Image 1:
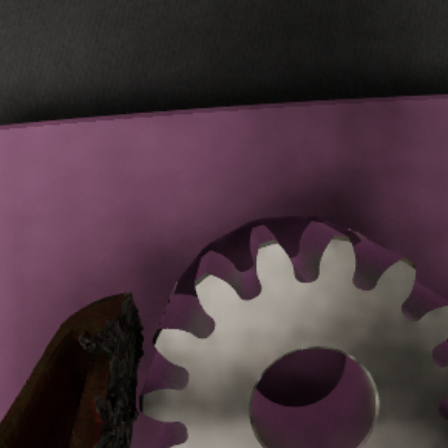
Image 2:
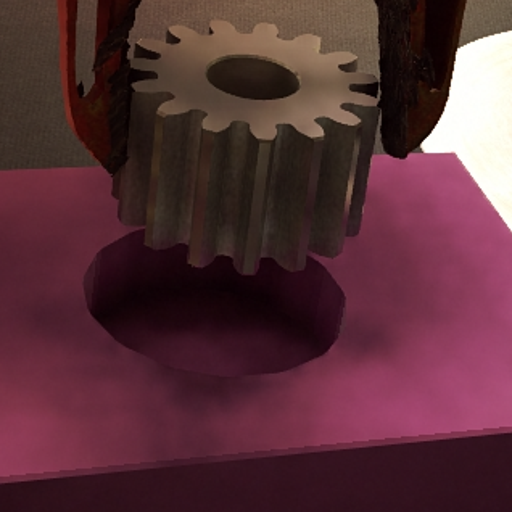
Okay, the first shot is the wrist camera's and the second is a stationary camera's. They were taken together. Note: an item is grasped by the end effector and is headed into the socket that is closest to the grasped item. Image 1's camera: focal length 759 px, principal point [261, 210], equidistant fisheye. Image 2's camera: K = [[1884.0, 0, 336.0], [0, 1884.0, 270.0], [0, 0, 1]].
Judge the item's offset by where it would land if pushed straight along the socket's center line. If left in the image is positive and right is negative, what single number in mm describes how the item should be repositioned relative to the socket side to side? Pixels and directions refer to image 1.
-0.7 mm
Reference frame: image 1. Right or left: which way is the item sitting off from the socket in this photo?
left
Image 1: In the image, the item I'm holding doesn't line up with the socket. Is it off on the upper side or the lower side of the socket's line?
upper
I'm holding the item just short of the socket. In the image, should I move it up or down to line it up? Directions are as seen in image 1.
down
